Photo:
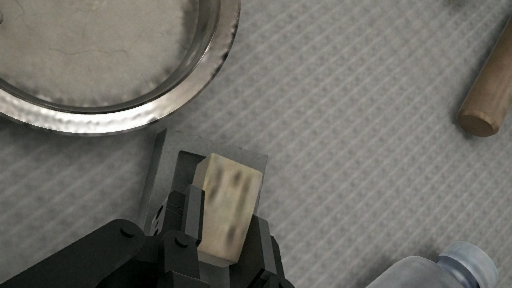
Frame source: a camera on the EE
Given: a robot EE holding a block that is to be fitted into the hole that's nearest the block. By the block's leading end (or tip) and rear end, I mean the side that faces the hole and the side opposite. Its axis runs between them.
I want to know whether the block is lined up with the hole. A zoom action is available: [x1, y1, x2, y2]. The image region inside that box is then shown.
[90, 38, 340, 288]
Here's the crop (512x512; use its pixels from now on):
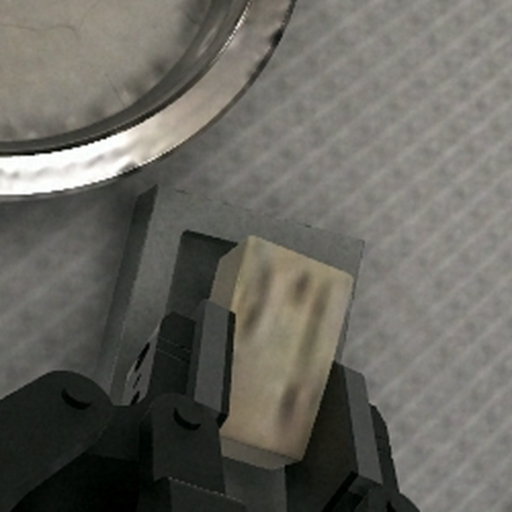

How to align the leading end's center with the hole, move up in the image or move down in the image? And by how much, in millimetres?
up, 6 mm

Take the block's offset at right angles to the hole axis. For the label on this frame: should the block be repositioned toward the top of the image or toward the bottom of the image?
Top

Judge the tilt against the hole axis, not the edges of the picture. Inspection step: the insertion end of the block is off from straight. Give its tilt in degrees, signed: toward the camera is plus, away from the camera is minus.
4°

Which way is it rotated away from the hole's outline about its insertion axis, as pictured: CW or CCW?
CW

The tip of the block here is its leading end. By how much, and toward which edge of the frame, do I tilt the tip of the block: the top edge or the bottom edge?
13° toward the top edge

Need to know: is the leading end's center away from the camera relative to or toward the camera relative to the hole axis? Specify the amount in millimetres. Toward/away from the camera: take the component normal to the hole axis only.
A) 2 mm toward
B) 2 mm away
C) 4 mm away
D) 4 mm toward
C

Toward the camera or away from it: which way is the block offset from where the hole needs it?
Away

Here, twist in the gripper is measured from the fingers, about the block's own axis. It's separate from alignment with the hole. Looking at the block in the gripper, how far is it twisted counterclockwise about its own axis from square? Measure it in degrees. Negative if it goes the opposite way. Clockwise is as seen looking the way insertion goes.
6

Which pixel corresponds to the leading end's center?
[248, 362]

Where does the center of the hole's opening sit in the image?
[217, 333]

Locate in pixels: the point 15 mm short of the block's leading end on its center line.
[275, 349]

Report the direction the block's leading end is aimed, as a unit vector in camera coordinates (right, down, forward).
[-0.45, 0.31, 0.84]

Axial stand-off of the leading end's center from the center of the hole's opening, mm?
13 mm

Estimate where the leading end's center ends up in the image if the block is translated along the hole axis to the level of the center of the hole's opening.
[232, 361]

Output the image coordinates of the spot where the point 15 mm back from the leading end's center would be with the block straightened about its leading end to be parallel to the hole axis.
[270, 365]

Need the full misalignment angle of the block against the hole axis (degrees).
13 degrees
